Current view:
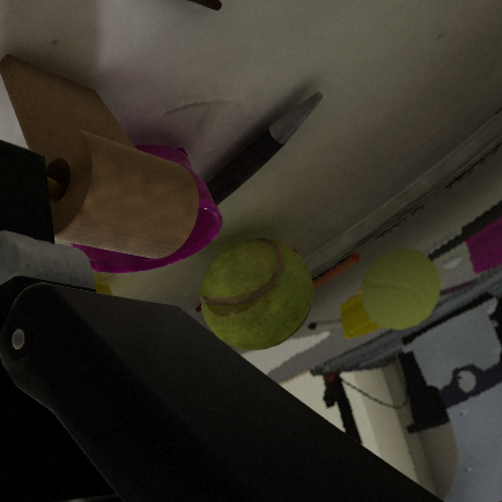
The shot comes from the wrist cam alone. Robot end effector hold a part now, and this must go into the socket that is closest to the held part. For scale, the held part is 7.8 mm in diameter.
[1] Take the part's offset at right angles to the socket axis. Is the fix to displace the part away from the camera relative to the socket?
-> Yes
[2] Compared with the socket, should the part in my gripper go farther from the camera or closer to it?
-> It should go farther from the camera.
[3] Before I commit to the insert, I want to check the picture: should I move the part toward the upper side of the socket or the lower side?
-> Move it toward the upper side in the picture.
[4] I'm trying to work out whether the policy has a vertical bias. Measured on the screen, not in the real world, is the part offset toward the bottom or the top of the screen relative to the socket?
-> Bottom
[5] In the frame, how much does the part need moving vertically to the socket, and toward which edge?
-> 2.3 mm, toward the top edge
